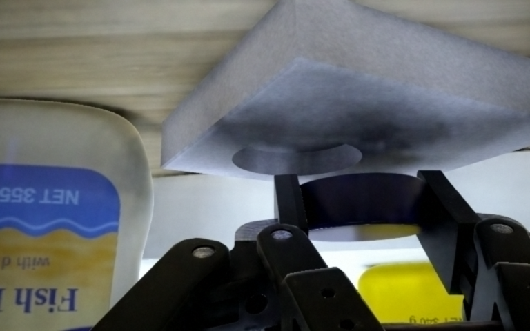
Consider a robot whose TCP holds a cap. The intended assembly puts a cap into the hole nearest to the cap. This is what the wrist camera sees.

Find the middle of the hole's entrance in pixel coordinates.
[296, 159]

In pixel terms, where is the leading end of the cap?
[357, 188]

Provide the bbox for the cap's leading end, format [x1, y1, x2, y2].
[293, 172, 424, 201]

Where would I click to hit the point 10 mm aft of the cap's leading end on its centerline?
[360, 220]

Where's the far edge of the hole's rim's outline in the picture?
[300, 175]

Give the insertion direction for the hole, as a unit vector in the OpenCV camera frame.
[-0.01, -0.96, 0.27]

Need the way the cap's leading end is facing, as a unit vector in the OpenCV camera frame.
[-0.03, -0.96, 0.27]

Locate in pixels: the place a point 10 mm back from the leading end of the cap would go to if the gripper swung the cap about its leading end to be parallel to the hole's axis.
[359, 220]

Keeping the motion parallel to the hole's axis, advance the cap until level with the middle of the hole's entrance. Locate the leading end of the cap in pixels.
[355, 158]

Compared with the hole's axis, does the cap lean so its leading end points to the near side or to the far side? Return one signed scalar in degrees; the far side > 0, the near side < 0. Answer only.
0
